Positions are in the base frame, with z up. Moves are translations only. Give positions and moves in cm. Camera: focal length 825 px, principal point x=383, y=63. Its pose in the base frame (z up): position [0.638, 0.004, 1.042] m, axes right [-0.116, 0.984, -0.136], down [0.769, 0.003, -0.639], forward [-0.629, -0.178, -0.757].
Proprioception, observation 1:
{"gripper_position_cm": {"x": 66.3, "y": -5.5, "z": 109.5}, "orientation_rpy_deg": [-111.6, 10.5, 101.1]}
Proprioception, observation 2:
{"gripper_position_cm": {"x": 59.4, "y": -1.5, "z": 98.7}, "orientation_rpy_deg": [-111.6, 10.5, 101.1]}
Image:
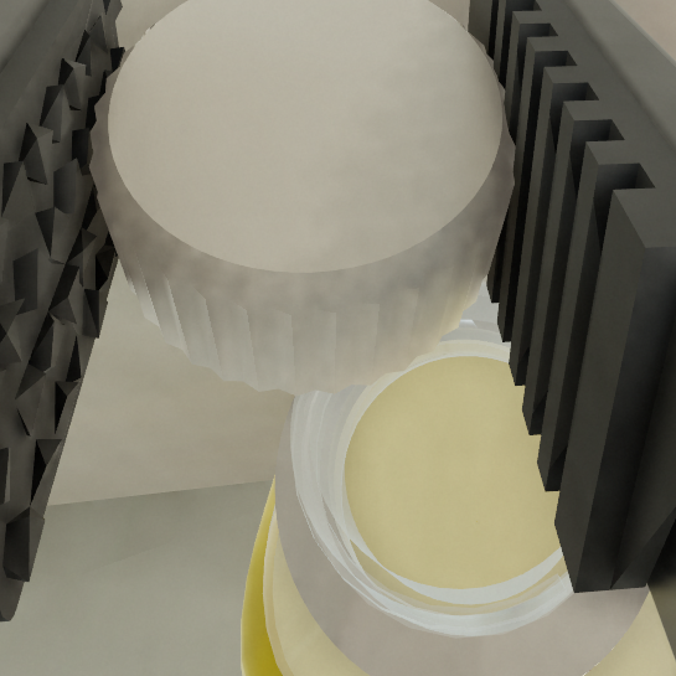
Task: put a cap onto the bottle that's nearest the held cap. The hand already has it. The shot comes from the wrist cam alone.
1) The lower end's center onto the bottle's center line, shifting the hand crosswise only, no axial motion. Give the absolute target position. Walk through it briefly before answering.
Now at {"x": 59.4, "y": -1.5, "z": 98.7}
Move by {"x": 1.3, "y": 1.2, "z": 0.0}
x: 59.4 + 1.3 = 60.7
y: -1.5 + 1.2 = -0.3
z: 98.7 + 0.0 = 98.7
Answer: {"x": 60.7, "y": -0.3, "z": 98.7}
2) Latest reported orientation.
[-111.6, 10.5, 101.1]
